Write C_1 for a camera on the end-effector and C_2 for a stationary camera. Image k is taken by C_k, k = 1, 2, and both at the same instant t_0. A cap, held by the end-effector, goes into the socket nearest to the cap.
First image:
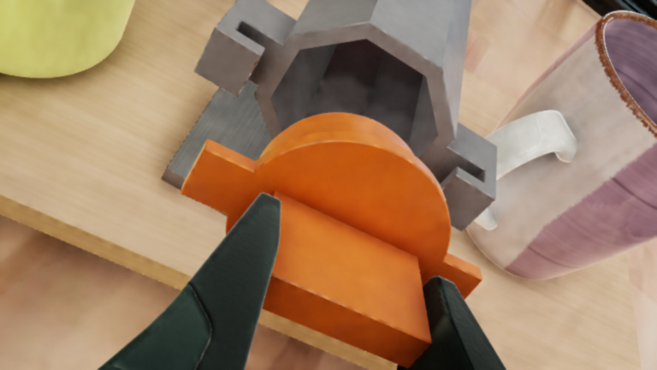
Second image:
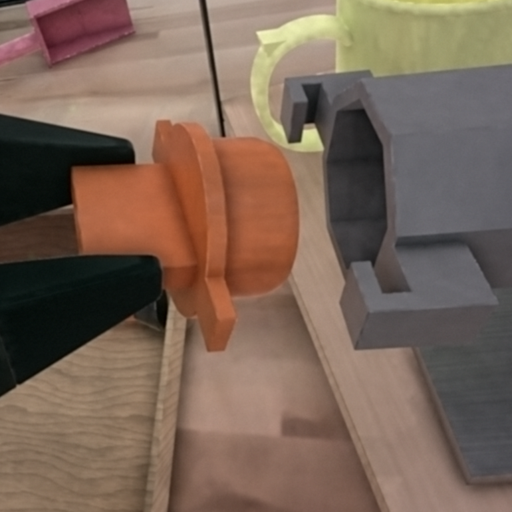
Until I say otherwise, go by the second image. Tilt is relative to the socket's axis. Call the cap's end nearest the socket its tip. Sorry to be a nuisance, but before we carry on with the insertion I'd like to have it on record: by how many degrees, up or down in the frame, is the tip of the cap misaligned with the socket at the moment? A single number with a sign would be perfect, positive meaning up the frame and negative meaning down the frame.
-2°
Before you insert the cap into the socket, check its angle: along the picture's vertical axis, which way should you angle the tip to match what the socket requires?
Up
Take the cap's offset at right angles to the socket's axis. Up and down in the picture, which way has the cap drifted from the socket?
Down
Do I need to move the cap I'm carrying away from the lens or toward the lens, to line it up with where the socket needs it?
I need to move it toward the lens.
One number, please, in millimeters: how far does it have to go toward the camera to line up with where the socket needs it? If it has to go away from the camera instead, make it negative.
+1 mm
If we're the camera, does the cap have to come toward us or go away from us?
toward us
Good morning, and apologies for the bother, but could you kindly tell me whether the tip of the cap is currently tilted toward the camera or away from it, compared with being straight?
Away
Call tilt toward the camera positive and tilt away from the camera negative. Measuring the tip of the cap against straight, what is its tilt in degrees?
-13°
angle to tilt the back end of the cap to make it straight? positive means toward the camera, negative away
-13°
